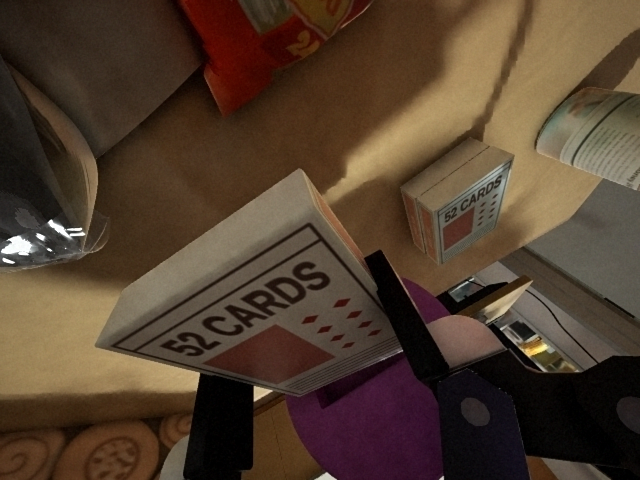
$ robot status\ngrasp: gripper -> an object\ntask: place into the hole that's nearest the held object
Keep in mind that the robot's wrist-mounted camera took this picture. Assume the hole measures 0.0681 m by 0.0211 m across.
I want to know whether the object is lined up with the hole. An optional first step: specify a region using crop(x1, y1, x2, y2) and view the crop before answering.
crop(170, 150, 500, 480)
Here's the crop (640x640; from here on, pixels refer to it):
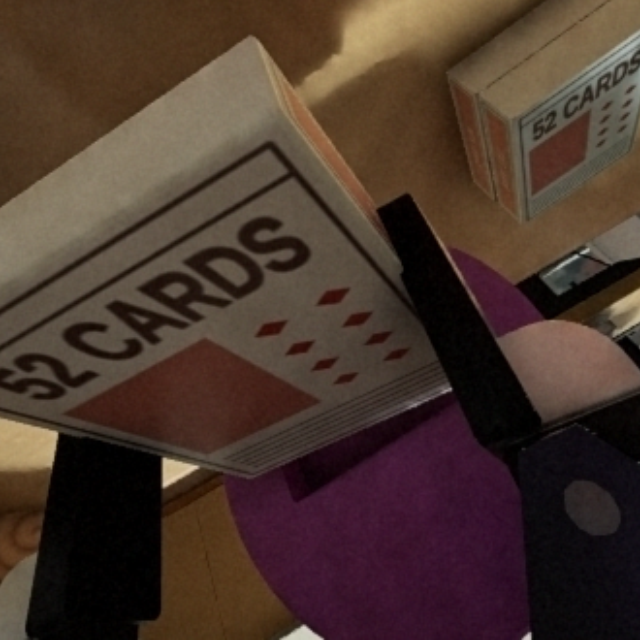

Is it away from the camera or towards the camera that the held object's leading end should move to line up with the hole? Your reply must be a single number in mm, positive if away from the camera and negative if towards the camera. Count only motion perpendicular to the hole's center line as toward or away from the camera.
+0.3

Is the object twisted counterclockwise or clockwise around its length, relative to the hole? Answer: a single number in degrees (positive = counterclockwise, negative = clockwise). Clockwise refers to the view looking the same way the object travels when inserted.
-8

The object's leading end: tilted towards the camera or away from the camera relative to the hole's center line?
Towards

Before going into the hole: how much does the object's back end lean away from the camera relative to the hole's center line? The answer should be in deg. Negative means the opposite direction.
+7

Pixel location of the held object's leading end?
[349, 393]

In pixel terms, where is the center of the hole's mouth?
[374, 404]

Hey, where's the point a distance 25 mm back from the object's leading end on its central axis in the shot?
[301, 364]

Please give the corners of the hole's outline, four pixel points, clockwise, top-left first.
[267, 429], [449, 310], [497, 375], [294, 504]

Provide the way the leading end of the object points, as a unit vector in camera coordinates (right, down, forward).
[0.50, 0.58, 0.65]

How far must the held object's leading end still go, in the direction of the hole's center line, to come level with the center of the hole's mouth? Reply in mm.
23.1 mm

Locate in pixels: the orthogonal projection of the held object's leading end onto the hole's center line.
[348, 393]

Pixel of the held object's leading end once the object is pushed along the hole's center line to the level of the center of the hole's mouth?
[375, 404]

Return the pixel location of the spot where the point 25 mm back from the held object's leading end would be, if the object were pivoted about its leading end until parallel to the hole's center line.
[310, 376]
